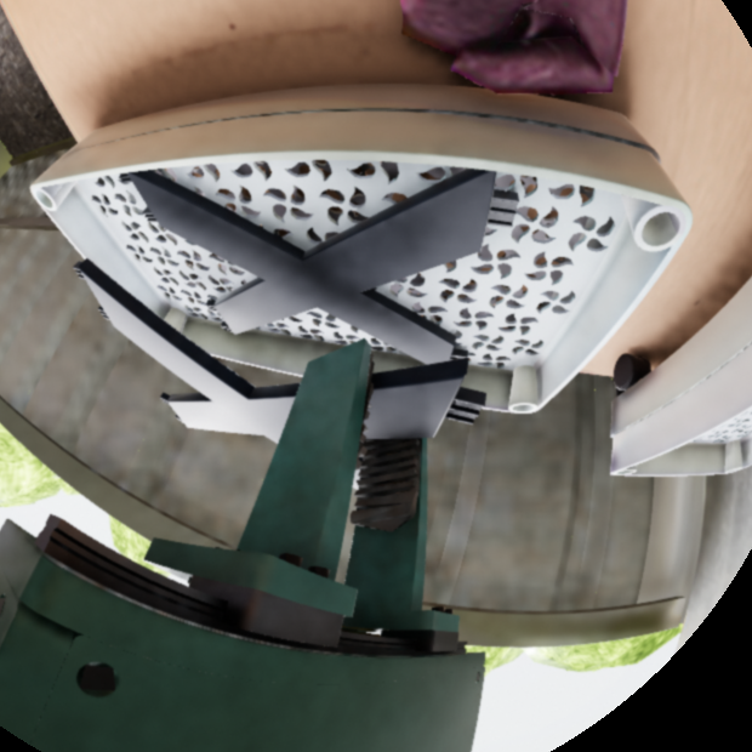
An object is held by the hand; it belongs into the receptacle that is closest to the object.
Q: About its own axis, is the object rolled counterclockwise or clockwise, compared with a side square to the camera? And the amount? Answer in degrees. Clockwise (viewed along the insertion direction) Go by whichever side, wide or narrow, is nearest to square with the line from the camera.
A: Counterclockwise, 22.4°

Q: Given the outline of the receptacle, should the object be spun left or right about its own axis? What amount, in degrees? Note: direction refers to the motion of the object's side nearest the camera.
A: Left, 3.2°

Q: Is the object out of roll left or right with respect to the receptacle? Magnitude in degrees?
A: Right, 3.2°

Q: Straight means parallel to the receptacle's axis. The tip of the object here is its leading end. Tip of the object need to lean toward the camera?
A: Yes

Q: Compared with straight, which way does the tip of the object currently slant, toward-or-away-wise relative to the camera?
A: Away from the camera

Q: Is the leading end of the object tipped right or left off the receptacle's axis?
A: Right

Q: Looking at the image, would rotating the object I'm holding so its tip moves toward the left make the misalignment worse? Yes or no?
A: No

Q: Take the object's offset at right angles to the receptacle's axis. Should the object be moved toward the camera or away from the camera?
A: toward the camera
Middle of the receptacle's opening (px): (294, 310)
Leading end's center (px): (264, 407)
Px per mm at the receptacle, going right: 2.1
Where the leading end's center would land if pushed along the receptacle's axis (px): (292, 332)
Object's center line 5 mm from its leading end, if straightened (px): (260, 416)
